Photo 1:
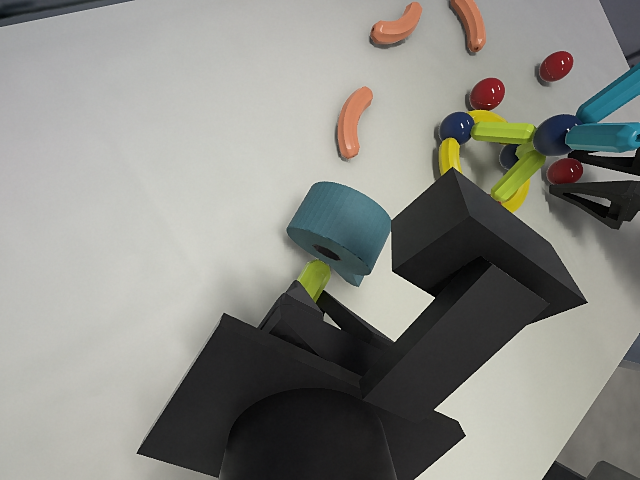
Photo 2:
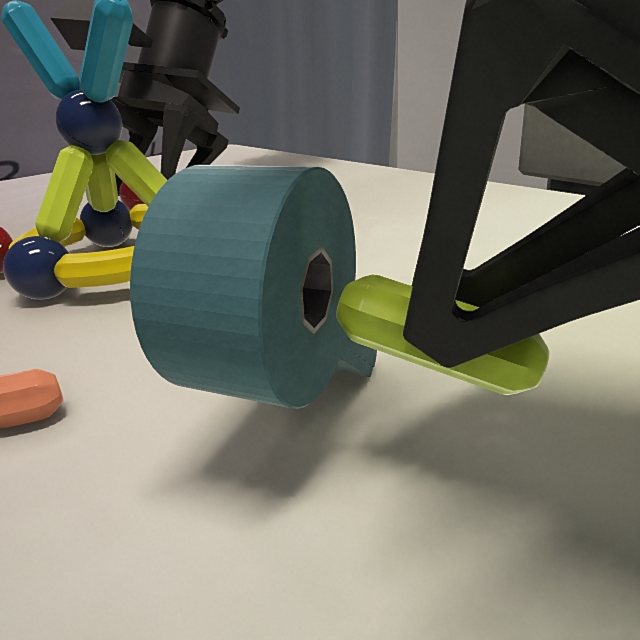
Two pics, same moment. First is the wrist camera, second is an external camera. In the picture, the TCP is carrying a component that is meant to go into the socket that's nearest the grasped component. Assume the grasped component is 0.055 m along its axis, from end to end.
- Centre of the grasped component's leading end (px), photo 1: [323, 262]
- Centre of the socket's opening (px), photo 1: [327, 252]
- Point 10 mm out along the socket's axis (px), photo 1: [320, 265]
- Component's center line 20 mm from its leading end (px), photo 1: [308, 287]
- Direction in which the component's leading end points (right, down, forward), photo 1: [0.51, -0.86, 0.01]
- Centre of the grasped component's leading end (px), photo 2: [342, 300]
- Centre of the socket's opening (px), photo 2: [317, 290]
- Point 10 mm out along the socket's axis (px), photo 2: [352, 294]
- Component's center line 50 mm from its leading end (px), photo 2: [524, 362]
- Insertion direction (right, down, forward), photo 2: [-0.92, -0.12, 0.37]
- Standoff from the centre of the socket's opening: 7 mm
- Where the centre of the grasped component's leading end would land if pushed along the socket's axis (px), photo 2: [320, 298]
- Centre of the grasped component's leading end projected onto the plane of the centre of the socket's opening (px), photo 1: [327, 254]
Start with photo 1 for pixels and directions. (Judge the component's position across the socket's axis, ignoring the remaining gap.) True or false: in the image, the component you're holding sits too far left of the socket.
False
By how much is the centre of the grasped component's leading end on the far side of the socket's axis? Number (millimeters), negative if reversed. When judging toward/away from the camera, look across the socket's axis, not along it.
3
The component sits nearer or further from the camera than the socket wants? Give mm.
Further, 3 mm.
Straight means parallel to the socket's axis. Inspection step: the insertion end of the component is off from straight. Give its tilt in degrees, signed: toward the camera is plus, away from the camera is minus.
14°
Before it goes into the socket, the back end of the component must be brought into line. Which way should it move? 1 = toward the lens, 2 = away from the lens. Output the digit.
1
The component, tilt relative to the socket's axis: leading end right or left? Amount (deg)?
Right, 2°
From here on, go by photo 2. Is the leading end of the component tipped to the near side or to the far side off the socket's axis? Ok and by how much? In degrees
Near side, 8°
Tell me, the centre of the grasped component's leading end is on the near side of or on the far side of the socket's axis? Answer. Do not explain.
Far side
